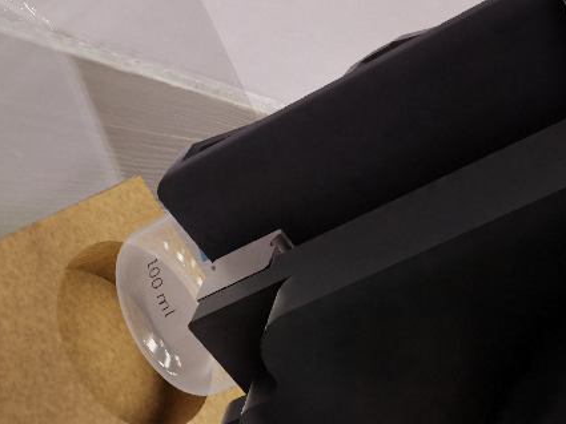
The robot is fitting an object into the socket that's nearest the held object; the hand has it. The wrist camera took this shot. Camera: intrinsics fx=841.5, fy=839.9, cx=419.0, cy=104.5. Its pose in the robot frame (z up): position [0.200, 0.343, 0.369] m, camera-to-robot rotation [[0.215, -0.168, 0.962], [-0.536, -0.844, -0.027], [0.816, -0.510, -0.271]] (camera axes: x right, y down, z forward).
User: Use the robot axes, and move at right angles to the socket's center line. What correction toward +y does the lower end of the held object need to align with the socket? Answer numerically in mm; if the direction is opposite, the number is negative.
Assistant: 0

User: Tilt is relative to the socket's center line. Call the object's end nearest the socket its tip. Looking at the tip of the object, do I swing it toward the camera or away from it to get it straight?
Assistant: Away

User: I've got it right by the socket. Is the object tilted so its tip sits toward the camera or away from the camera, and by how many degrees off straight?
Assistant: Tip toward the camera, 8°

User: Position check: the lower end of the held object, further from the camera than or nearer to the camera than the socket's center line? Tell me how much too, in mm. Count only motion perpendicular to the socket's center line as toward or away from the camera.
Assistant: nearer, 2 mm

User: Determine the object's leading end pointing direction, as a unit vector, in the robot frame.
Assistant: [-0.14, 0.05, -0.99]

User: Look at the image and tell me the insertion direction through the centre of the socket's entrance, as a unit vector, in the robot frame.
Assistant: [0.00, 0.00, -1.00]

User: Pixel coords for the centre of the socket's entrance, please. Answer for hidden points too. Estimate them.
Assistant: x=141, y=331

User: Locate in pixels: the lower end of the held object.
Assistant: x=170, y=313

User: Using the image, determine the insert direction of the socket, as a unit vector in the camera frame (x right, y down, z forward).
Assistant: [-0.82, 0.51, 0.27]

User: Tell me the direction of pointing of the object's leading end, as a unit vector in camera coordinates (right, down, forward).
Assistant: [-0.86, 0.49, 0.13]

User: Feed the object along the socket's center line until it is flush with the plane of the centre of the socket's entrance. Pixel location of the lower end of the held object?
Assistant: x=136, y=334
